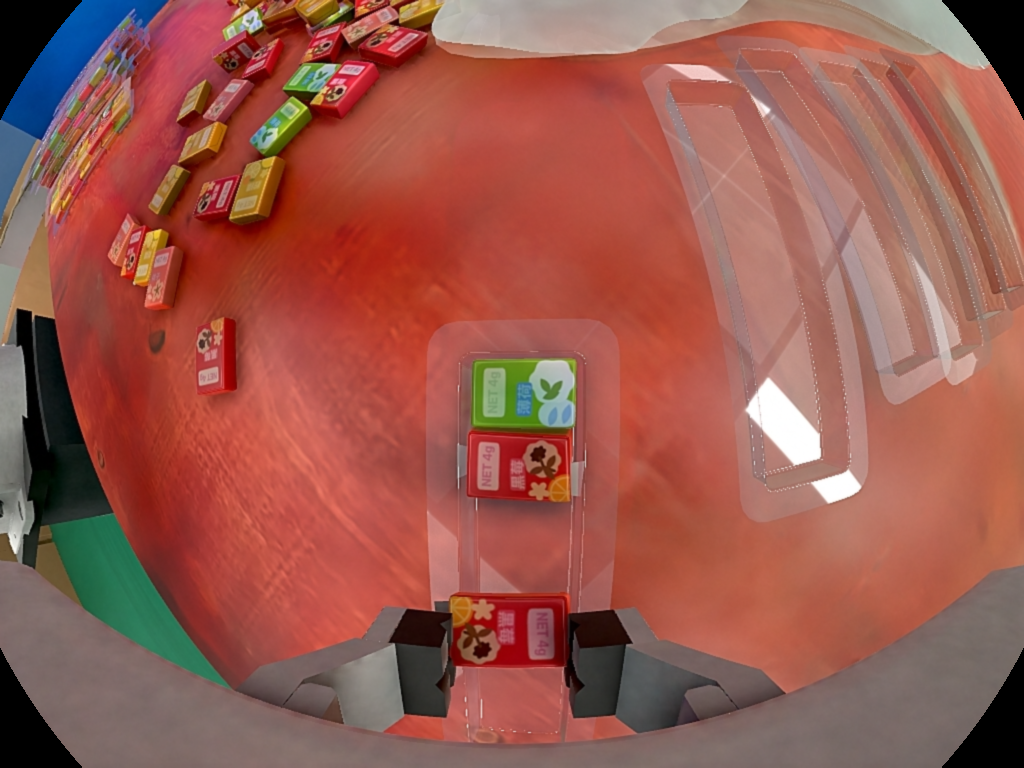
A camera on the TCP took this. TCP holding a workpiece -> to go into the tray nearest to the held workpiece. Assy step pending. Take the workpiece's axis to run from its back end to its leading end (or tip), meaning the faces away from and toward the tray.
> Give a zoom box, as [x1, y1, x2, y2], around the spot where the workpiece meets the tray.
[260, 148, 880, 768]
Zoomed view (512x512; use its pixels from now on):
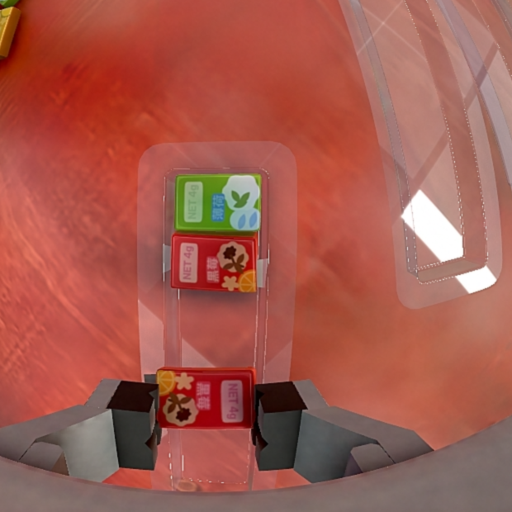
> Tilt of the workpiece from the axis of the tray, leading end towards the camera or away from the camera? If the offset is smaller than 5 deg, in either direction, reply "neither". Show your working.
If it were straight, the workpiece would be seen about 32° from end-on
It's seen about 15° from end-on
Its back end leans 32 - 15 = 17° towards the camera, so its leading end points away from the camera
So: Away
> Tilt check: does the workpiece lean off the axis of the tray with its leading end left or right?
Left
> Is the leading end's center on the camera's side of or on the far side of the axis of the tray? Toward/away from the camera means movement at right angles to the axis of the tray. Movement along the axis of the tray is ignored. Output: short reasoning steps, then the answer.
Leading end at (208, 396), tray at (213, 375)
Gap along the axis ≈ 11.4 mm
Pushed straight in, it lands at (213, 377)
Its miss has a component of 2.3 px away from the camera
Scale that way ≈ 2.81 px/mm
Offset = 2.3 / 2.81 = 0.8 mm
So: Far side
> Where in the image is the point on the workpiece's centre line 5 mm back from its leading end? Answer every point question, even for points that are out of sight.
(208, 400)
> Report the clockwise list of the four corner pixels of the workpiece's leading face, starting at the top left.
(159, 365), (256, 365), (255, 423), (159, 423)
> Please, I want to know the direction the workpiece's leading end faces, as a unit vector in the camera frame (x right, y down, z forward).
[-0.01, 0.35, 0.94]
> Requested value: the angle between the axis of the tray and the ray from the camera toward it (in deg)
29
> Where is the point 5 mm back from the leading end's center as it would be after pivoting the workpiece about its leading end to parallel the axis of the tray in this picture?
(206, 405)
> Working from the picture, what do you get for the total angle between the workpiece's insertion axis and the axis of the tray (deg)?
19
